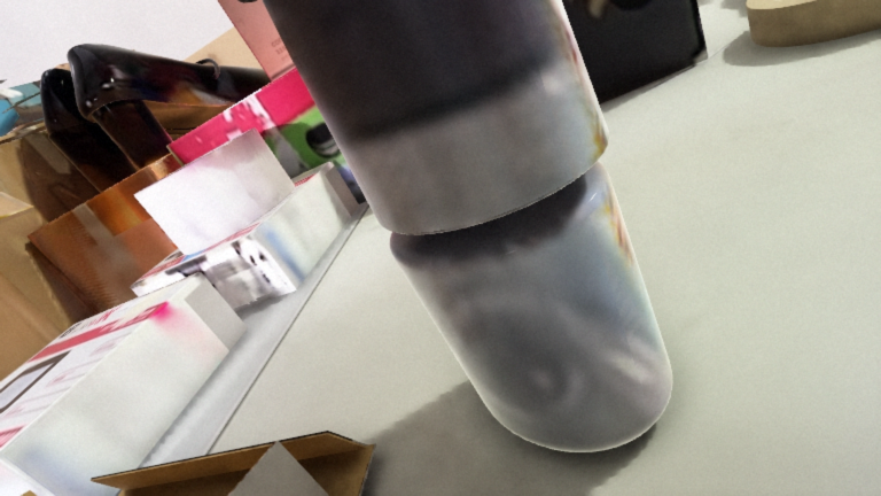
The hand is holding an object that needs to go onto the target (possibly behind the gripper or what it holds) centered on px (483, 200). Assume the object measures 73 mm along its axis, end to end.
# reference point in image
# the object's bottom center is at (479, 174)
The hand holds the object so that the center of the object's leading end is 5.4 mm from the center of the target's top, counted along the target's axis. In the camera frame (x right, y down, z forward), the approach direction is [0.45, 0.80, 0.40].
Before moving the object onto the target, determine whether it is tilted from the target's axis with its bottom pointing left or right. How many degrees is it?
Left, 1°

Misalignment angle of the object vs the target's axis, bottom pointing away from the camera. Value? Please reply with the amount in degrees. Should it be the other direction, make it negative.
0

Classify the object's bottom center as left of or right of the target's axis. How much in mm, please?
Right, 1.6 mm

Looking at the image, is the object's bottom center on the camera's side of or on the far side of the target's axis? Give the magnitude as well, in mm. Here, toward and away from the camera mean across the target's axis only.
Camera's side, 1.0 mm

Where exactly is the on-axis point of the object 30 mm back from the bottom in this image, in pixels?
(404, 11)

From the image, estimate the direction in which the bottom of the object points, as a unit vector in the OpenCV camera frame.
[0.43, 0.80, 0.41]

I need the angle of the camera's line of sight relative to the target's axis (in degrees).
69°

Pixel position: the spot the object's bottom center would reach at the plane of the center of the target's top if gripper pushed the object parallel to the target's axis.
(491, 198)
